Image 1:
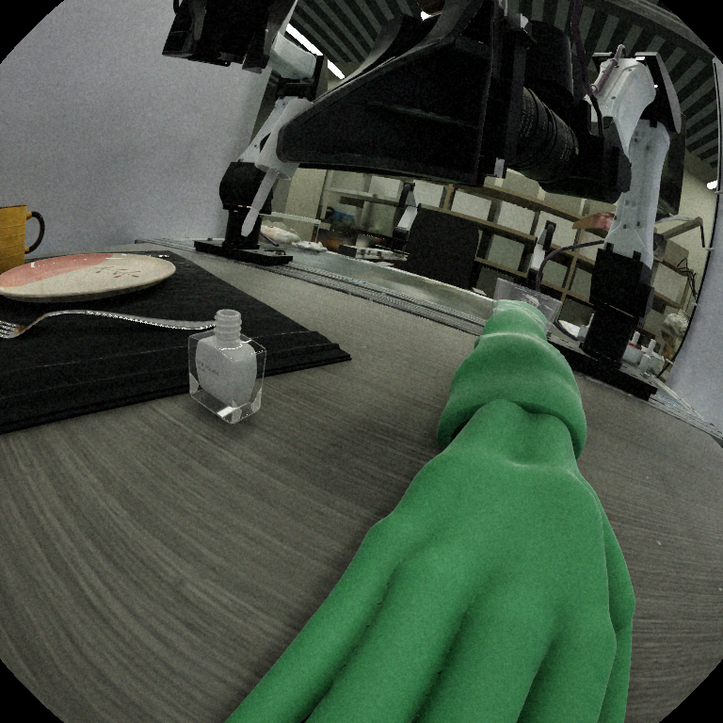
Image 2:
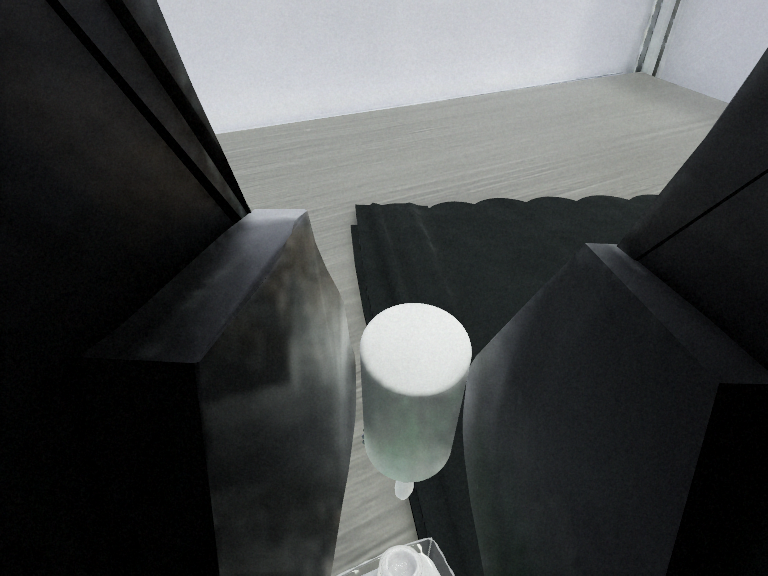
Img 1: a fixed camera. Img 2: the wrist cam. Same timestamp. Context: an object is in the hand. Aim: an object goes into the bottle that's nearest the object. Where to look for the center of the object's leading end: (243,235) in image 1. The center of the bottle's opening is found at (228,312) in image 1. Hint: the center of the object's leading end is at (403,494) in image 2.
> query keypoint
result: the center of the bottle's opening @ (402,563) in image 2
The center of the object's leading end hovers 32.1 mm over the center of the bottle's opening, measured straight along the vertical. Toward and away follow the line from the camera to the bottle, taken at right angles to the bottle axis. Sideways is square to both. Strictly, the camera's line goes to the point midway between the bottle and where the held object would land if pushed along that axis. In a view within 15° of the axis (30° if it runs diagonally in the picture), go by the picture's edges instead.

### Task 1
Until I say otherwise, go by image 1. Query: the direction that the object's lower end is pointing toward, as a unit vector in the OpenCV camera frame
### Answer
[-0.42, 0.87, 0.25]

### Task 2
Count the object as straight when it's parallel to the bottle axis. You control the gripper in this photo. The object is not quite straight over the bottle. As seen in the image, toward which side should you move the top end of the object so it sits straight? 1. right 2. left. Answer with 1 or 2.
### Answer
2

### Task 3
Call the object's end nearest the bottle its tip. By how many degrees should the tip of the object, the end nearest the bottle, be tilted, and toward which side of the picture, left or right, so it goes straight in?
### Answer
14° to the right

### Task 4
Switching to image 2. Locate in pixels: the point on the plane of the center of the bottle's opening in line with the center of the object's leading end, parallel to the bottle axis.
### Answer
(394,569)

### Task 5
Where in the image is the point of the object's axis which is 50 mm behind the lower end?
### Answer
(413,372)

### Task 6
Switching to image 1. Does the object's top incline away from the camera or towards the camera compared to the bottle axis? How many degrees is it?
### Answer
Away, 1°

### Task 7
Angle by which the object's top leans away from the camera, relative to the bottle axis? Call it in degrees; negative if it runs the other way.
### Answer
1

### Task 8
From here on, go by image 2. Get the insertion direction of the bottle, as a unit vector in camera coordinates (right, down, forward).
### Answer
[-0.05, 0.80, 0.60]

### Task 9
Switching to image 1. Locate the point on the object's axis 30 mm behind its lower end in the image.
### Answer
(276,165)

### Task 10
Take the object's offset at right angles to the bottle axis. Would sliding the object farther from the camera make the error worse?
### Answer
No

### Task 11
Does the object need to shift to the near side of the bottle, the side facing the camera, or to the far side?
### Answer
far

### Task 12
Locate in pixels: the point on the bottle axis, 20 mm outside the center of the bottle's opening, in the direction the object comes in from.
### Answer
(234,264)

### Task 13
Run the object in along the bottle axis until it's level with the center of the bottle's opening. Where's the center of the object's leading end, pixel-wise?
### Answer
(233,314)

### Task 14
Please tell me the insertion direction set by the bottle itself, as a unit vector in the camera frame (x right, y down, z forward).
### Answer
[-0.22, 0.90, 0.38]

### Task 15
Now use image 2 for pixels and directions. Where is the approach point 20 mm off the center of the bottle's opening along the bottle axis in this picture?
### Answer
(408,519)
